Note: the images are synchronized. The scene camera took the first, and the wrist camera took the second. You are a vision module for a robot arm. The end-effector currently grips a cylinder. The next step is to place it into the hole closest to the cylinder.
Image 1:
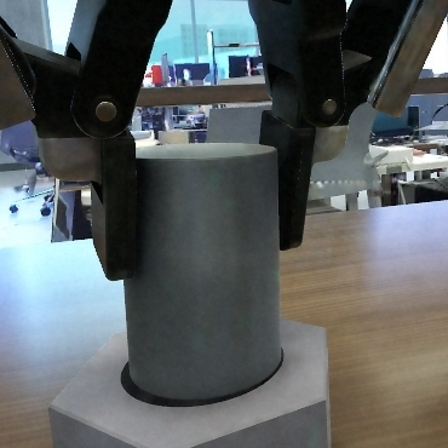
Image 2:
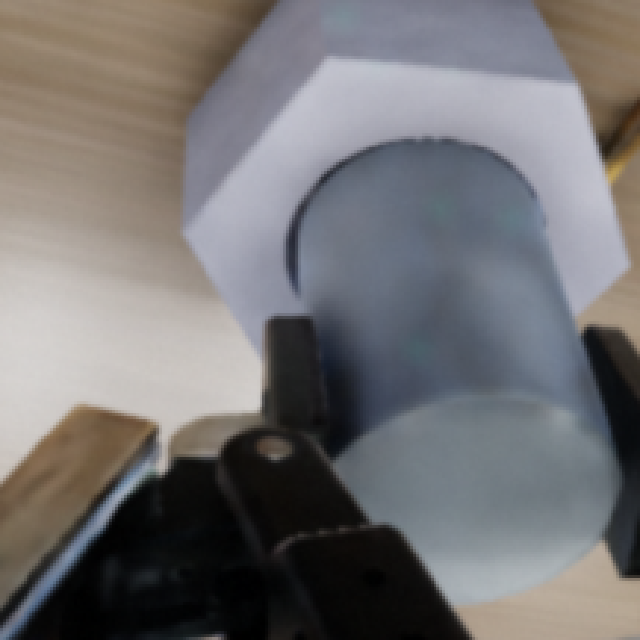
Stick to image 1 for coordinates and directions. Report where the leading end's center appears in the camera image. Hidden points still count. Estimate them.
(207, 359)

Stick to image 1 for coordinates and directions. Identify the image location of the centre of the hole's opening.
(204, 361)

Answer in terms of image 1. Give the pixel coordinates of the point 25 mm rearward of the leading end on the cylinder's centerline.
(204, 278)

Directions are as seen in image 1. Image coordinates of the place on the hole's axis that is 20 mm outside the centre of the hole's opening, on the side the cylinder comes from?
(199, 297)

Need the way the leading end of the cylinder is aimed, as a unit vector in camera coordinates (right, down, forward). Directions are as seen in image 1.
[0.01, 0.99, 0.16]

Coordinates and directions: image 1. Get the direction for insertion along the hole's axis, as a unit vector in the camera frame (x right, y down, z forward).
[0.04, 0.99, 0.16]

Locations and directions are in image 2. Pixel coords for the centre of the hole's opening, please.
(417, 250)

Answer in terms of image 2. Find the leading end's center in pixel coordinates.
(420, 244)

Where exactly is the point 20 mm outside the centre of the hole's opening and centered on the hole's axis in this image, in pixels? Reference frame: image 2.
(433, 323)

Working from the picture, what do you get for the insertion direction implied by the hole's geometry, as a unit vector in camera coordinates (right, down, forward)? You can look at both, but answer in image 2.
[0.00, -0.69, 0.72]

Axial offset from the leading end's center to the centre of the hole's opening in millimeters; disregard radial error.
1.8 mm

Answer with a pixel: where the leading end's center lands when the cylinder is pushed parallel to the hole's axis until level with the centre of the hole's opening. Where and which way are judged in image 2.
(418, 238)

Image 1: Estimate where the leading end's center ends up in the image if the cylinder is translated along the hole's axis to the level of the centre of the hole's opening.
(208, 364)

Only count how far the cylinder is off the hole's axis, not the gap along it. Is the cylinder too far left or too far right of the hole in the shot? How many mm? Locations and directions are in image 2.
Right, 0.8 mm

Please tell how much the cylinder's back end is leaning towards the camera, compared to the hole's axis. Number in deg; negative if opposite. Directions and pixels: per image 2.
+1

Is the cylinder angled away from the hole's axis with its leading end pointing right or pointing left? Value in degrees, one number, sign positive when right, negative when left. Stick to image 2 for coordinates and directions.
+1

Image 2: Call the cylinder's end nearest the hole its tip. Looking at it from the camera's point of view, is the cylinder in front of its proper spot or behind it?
front

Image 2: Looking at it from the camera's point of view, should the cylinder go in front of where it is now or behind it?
behind

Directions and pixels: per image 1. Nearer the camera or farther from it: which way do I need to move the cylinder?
Farther from it.

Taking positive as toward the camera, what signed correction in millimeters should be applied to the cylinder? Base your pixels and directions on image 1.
-2.5 mm
